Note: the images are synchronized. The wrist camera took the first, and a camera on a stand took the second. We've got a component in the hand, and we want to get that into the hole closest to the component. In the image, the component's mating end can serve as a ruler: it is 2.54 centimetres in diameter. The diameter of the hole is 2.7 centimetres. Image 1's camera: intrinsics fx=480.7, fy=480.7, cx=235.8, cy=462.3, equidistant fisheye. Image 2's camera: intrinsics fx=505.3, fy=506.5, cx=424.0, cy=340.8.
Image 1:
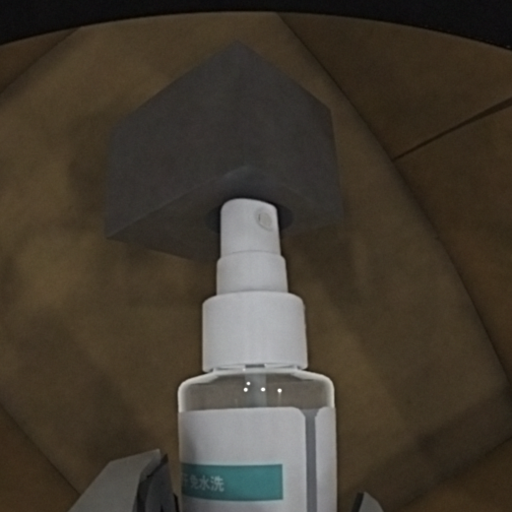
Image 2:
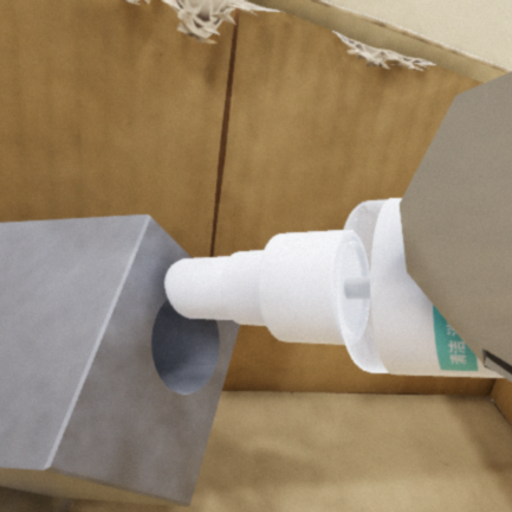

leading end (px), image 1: (248,207)
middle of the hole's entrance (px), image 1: (249,219)
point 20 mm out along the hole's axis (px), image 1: (251,281)
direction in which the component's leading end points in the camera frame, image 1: [-0.03, -1.00, -0.09]
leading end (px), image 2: (183,288)
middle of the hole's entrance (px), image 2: (188,342)
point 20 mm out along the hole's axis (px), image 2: (258,342)
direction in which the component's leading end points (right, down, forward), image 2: [-0.98, -0.02, 0.20]
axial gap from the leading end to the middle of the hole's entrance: 3.0 mm
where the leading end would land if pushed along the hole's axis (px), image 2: (173,288)
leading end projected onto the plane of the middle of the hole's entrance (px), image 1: (248,197)
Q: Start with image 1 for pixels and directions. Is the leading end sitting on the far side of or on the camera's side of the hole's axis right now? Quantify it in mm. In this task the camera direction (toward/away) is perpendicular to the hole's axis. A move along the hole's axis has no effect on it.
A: 14.8 mm to the camera's side
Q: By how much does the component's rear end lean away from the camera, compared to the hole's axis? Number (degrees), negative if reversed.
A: 1.0
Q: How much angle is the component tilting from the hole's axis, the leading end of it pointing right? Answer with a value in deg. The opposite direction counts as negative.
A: 0.1
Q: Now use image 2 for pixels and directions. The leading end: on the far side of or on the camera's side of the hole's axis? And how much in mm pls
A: 5.3 mm to the camera's side
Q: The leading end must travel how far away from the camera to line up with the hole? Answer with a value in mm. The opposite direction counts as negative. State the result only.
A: 5.3
